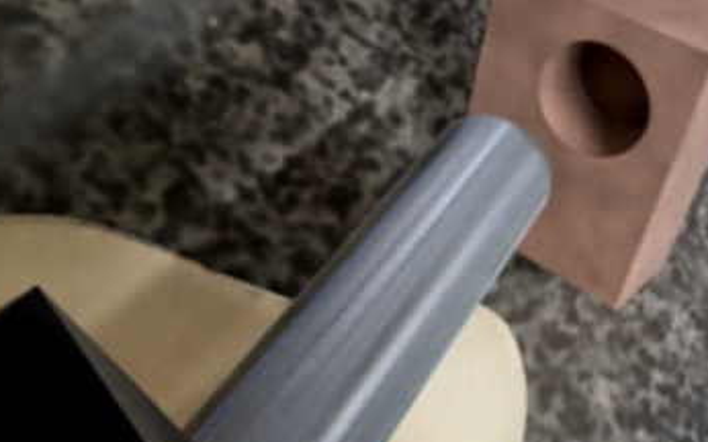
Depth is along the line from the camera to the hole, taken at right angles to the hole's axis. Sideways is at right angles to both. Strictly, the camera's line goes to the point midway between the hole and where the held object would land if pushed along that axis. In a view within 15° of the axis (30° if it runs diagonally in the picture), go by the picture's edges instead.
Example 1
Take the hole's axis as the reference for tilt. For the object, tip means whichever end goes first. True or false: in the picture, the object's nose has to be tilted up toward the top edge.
False

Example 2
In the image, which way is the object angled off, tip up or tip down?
Tip up

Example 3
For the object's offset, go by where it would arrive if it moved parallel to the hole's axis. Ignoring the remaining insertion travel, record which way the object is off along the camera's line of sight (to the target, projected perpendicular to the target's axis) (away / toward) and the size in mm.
Away, 3.7 mm

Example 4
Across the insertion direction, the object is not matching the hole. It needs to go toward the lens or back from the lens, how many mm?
Toward the lens, 3.7 mm.

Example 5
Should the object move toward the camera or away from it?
toward

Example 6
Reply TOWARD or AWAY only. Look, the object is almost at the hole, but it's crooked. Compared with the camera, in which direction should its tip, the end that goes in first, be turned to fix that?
TOWARD

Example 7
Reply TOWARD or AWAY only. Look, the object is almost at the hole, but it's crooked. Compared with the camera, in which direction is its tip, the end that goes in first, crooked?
AWAY

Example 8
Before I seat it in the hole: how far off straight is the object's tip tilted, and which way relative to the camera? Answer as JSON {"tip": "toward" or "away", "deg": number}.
{"tip": "away", "deg": 6.9}
